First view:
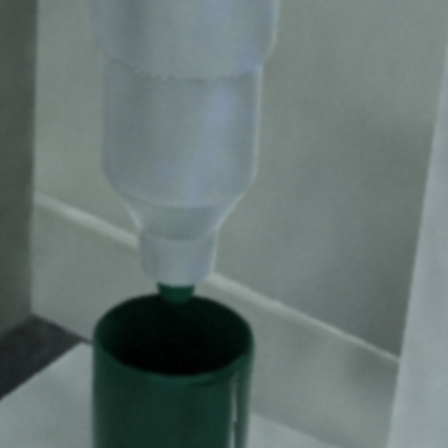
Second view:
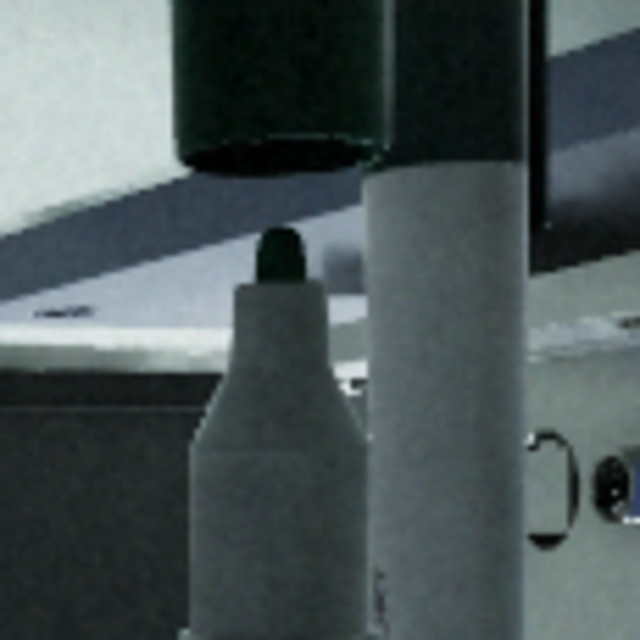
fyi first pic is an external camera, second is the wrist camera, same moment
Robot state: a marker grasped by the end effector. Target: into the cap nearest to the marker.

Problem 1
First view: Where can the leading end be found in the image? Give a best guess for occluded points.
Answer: (175, 298)

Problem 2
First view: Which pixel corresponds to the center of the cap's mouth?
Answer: (175, 335)

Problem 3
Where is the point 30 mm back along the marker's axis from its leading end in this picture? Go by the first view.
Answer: (184, 36)

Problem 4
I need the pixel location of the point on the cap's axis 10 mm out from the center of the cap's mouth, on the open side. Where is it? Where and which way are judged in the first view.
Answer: (181, 253)

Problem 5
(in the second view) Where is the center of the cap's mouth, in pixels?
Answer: (281, 155)

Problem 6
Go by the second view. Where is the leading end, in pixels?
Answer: (280, 226)

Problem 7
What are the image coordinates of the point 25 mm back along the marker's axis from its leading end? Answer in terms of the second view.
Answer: (281, 565)

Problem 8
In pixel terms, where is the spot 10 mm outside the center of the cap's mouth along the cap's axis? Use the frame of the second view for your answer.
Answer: (286, 297)

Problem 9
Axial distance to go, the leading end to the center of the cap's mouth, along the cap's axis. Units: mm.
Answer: 5 mm

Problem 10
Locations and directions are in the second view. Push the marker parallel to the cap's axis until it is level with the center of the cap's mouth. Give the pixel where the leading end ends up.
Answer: (277, 157)

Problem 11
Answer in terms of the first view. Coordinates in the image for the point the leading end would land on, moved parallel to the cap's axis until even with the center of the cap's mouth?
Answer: (173, 338)

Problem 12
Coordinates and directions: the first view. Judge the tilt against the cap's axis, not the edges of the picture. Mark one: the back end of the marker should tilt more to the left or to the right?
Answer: right

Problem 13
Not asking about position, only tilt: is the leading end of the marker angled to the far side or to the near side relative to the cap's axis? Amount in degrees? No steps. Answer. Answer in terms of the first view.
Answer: far side, 3 deg

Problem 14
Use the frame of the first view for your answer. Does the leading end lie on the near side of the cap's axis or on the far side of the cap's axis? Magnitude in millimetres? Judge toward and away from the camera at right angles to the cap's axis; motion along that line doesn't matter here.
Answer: 0 mm
